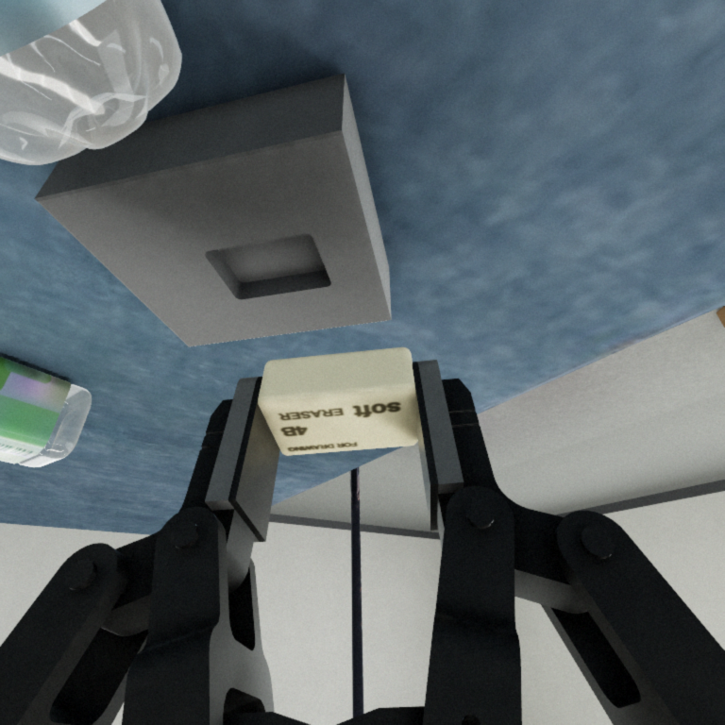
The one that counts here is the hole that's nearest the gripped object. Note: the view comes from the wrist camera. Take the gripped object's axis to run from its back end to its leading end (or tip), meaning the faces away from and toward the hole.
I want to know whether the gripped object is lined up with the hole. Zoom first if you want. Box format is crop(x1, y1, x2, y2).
crop(80, 80, 520, 520)
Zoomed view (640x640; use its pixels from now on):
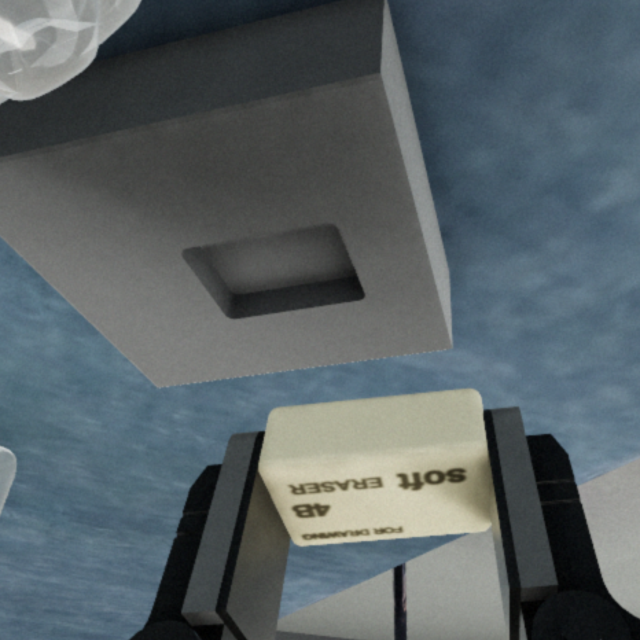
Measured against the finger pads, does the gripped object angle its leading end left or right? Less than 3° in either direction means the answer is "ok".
ok
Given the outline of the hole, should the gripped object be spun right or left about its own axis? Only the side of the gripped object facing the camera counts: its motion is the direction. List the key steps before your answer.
Across its leading end, its midline runs from [286, 448] to [482, 430]
Matched to the hole, that would run from [289, 454] to [481, 423]
So it's rolled about 5° right
Answer: Left
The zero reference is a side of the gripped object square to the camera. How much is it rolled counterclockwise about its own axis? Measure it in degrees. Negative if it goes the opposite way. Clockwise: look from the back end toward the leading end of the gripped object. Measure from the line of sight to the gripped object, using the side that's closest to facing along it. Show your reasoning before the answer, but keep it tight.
Across its leading end, its midline runs from [286, 448] to [482, 430]
Square to the camera, that would run from [283, 436] to [481, 441]
So it's rolled about 10° counterclockwise
Answer: 10
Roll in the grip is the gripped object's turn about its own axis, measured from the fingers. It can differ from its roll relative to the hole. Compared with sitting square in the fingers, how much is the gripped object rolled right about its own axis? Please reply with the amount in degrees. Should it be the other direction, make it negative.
0
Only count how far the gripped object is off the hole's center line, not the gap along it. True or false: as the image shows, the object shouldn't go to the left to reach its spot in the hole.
False
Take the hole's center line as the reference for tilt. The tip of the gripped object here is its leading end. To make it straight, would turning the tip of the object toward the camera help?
Yes
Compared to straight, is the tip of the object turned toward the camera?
No
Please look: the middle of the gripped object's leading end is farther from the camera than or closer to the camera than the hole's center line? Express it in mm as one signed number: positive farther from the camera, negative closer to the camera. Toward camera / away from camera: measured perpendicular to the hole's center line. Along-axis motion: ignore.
-15.3
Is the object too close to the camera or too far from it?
Too close
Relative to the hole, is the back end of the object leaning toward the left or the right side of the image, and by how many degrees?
Toward the left side, 2 degrees
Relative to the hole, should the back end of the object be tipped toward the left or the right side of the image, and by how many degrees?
Toward the right side, 2 degrees
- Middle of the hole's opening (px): [276, 275]
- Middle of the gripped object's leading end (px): [383, 439]
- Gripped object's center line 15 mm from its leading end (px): [381, 500]
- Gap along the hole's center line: 54.6 mm
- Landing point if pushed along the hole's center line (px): [388, 247]
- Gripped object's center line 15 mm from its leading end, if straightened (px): [380, 509]
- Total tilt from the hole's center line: 13°
